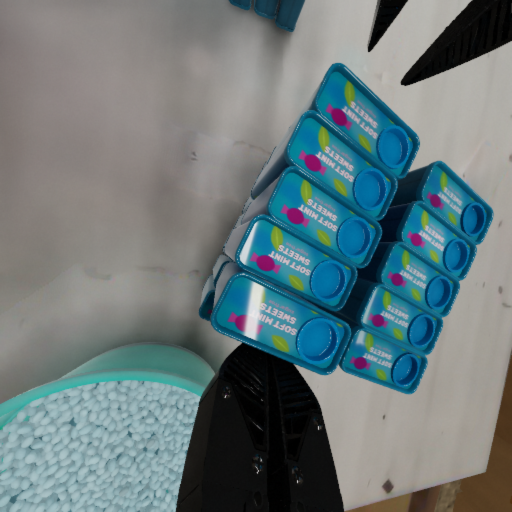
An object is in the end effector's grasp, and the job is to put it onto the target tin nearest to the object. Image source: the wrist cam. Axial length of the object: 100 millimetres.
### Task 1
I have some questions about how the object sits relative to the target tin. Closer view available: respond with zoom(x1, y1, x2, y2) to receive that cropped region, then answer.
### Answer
zoom(180, 220, 340, 380)
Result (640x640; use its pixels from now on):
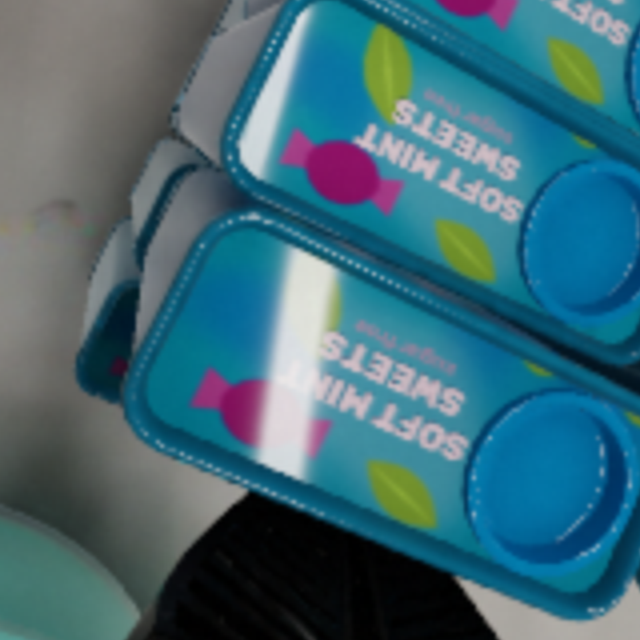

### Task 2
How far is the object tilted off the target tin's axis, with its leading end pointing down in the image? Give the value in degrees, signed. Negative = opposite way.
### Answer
+2.8

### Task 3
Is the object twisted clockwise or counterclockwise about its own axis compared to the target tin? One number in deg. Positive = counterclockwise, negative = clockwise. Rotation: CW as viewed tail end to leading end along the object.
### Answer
-1.3

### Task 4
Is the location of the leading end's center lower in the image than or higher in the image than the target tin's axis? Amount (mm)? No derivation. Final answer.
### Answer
0.0 mm

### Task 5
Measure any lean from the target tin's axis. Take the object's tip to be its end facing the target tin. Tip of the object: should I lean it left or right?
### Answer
Left.

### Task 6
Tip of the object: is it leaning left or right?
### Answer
Right.
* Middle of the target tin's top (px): (282, 269)
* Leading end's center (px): (298, 278)
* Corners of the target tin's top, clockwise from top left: (178, 152), (428, 270), (376, 376), (120, 268)
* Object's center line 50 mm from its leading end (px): (342, 329)
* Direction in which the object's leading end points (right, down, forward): [-0.19, -0.03, 0.98]

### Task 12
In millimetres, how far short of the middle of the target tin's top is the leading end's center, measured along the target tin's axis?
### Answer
Can't tell exactly from this far: probably 0 to 17 mm. A closer look would settle it.
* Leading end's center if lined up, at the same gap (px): (289, 278)
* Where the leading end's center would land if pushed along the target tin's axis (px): (290, 269)
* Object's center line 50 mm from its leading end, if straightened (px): (351, 340)
